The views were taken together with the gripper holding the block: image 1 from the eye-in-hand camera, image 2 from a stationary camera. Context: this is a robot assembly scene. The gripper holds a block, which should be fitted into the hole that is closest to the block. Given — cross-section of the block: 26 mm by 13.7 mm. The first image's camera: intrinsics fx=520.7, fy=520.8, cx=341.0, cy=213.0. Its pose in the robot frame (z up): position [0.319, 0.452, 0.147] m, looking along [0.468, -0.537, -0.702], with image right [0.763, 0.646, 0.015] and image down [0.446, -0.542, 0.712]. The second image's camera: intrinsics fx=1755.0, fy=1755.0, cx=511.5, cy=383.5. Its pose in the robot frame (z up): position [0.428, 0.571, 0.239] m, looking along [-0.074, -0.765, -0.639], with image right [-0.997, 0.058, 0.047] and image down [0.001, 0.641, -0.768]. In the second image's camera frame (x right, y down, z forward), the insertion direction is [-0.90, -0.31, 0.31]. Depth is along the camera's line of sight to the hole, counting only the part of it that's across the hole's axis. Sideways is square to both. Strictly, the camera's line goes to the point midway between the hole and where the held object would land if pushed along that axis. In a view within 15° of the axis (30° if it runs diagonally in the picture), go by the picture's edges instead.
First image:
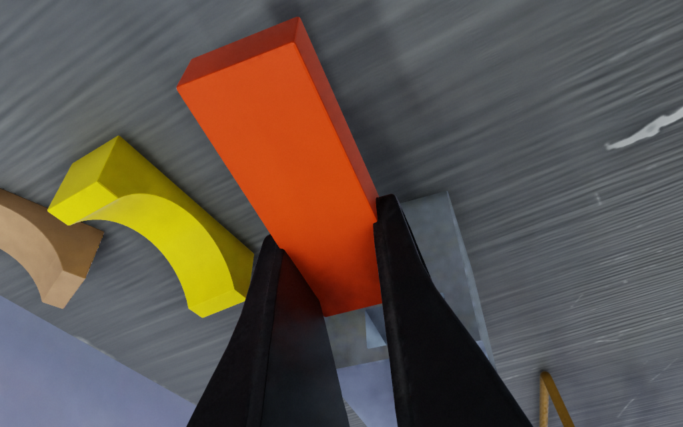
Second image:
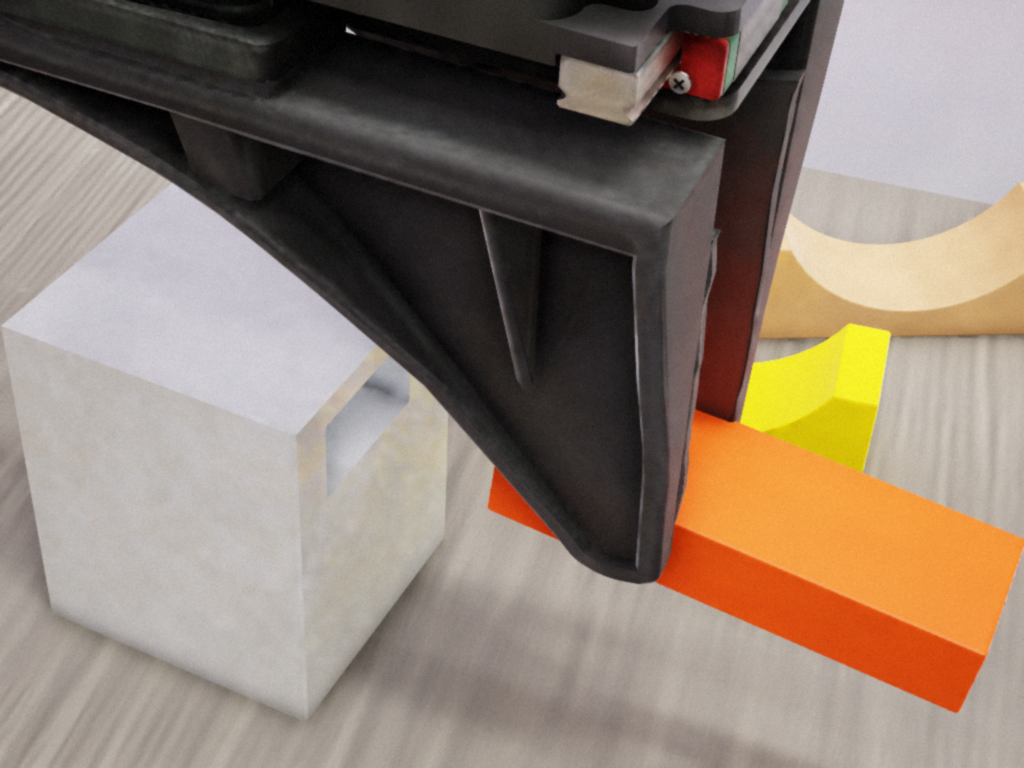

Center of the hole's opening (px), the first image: (405, 320)
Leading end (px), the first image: (366, 289)
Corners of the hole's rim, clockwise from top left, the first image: (364, 309), (443, 292), (451, 331), (367, 349)
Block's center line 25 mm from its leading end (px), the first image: (334, 228)
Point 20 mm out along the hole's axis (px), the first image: (387, 285)
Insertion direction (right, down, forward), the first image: [0.35, 0.65, 0.67]
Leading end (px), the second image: (526, 428)
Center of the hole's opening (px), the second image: (369, 413)
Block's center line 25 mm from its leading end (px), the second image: (672, 490)
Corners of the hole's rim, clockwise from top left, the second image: (410, 331), (409, 400), (327, 498), (325, 427)
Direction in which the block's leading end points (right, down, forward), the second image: [-0.90, -0.37, 0.24]
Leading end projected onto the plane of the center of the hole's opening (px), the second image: (384, 378)
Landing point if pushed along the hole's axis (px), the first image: (391, 333)
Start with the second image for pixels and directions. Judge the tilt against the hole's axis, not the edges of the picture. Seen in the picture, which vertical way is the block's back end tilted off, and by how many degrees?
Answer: Down, 3°
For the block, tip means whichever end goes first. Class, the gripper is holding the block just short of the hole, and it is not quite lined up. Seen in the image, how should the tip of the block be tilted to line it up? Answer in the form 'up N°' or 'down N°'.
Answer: down 3°
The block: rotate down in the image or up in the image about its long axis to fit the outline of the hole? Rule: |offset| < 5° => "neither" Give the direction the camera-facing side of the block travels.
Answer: neither
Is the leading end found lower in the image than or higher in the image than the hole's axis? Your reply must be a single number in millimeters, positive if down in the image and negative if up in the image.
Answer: -6
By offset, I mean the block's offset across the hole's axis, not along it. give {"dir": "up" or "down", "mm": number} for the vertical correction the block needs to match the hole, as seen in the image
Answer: {"dir": "down", "mm": 6}
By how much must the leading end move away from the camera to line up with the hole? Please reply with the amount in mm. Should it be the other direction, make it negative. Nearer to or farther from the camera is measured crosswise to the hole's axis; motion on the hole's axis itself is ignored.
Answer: -1
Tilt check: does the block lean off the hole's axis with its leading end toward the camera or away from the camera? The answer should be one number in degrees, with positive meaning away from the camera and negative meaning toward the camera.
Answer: -4
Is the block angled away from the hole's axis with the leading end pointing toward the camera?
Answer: Yes
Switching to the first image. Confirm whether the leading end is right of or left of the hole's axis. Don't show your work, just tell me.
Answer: Left
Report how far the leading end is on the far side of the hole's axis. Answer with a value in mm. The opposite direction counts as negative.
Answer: -2
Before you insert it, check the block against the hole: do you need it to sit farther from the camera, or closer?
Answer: Farther
